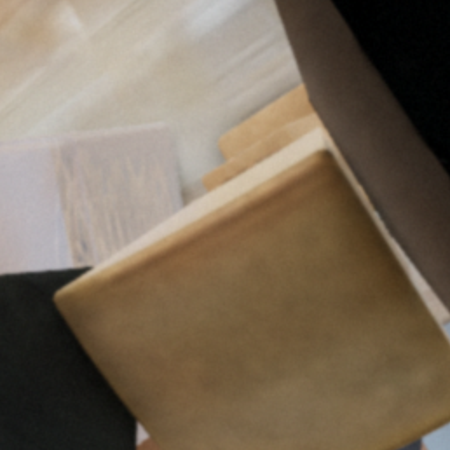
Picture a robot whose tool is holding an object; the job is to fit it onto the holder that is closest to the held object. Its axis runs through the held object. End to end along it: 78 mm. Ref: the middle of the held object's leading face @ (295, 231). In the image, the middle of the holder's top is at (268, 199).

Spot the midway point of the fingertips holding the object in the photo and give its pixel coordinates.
(193, 194)
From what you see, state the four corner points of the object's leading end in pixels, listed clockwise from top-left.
(189, 203), (320, 124), (401, 254), (270, 328)
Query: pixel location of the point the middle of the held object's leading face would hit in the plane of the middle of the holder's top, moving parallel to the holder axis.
(299, 225)
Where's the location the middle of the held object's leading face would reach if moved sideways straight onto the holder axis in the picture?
(263, 203)
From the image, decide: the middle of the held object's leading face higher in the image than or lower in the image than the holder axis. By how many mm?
Lower, 7.3 mm
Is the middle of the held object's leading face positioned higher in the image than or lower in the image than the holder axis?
Lower
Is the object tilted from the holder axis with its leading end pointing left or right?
Left
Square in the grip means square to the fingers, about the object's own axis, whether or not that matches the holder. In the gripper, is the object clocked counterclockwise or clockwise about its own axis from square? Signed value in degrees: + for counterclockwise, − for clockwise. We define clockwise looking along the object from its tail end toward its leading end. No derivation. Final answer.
0
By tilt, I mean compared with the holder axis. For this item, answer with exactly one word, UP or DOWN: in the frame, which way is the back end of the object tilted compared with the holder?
UP
